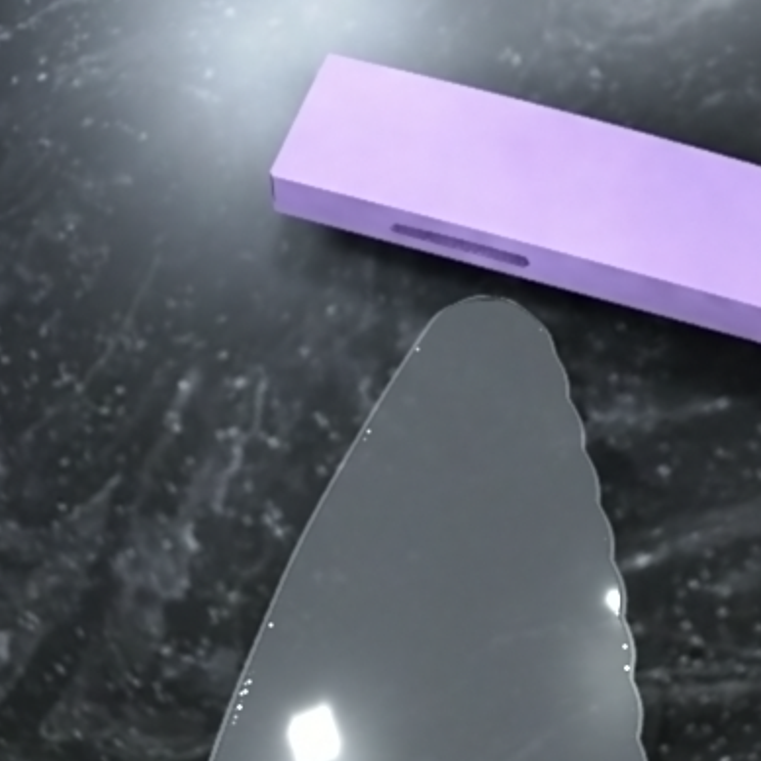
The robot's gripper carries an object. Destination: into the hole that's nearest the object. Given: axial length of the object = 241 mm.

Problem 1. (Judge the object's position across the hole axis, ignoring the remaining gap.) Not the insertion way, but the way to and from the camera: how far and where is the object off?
2.3 mm too far from the camera
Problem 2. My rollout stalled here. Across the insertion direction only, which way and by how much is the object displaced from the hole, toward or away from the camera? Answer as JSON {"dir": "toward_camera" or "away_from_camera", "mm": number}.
{"dir": "away_from_camera", "mm": 2.3}
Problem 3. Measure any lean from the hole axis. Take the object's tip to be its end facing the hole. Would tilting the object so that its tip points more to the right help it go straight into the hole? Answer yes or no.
yes
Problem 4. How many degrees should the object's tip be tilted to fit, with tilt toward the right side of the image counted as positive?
8°
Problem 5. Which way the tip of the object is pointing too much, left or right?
It points too much to the left.
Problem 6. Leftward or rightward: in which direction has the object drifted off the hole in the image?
Rightward
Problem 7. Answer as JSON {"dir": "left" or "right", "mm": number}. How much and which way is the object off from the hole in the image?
{"dir": "right", "mm": 8.1}
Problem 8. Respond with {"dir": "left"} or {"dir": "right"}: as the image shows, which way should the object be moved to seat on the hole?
{"dir": "left"}
